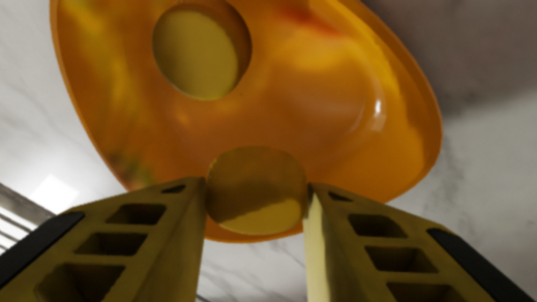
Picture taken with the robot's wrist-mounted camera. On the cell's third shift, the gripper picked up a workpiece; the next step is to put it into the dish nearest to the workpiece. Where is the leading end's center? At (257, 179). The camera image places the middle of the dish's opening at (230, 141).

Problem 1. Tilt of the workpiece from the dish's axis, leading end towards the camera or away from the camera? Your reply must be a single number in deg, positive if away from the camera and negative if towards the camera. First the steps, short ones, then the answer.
Leading end at (257, 179)
10 mm back along its center line: (255, 206)
If it were straight, that would be at (249, 203)
The difference has a component of 2.1 px away from the camera
At about 2.27 px/mm, that's 2.1 / 2.27 = 0.9 mm
Its back end leans asin(0.9 / 10) = 5° that way, so its leading end points towards the camera
=> -5
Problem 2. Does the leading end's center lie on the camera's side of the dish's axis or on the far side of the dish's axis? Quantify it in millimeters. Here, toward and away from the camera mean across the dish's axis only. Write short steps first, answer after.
Leading end at (257, 179), dish at (230, 141)
Gap along the axis ≈ 6.0 mm
Pushed straight in, it lands at (260, 166)
Its miss has a component of 13.3 px away from the camera
Scale that way ≈ 2.41 px/mm
Offset = 13.3 / 2.41 = 5.5 mm
=> far side, 5.5 mm
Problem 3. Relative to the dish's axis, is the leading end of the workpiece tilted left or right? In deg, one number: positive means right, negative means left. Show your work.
Leading end at (257, 179)
10 mm back along its center line: (255, 206)
If it were straight, that would be at (249, 203)
The difference has a component of 7.4 px right
At about 3.48 px/mm, that's 7.4 / 3.48 = 2.1 mm
Its back end leans asin(2.1 / 10) = 12° that way, so its leading end points left
=> -12
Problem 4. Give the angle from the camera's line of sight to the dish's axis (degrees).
40°
